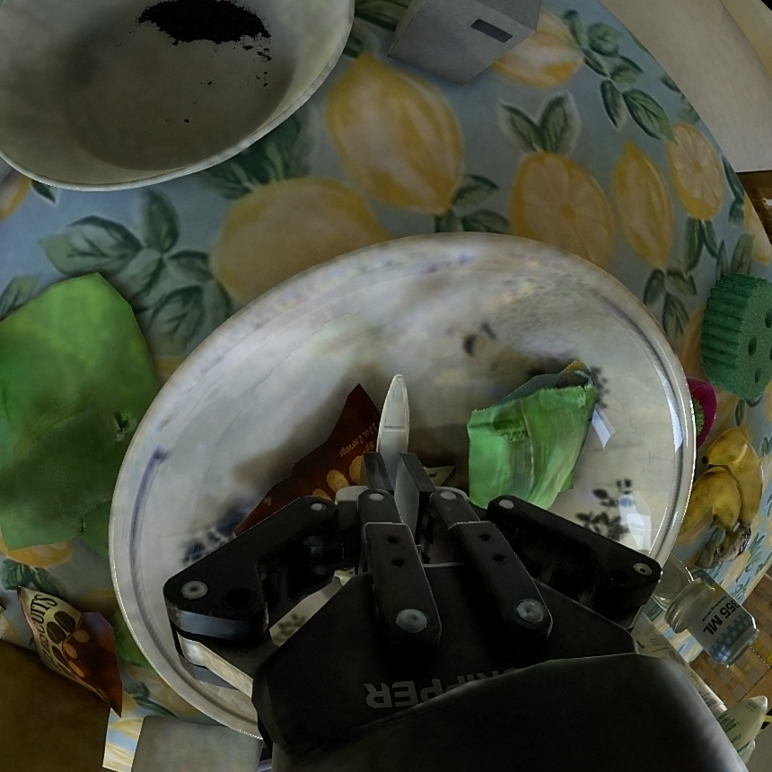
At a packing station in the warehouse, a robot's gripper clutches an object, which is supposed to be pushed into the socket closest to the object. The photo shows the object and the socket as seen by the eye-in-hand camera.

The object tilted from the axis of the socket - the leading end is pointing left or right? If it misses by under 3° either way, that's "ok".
Left
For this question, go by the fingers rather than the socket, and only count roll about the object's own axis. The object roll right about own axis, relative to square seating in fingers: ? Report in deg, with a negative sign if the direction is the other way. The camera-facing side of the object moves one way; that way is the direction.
+0.7
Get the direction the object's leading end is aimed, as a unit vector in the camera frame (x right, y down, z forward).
[0.05, -0.93, -0.36]
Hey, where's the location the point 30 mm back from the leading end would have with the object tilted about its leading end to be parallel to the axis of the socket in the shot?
(377, 445)
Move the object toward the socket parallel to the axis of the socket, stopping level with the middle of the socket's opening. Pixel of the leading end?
(492, 31)
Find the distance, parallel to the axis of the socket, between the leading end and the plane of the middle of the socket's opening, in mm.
152.3 mm
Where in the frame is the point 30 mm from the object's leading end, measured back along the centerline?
(391, 448)
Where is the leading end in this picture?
(399, 375)
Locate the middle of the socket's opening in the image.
(491, 30)
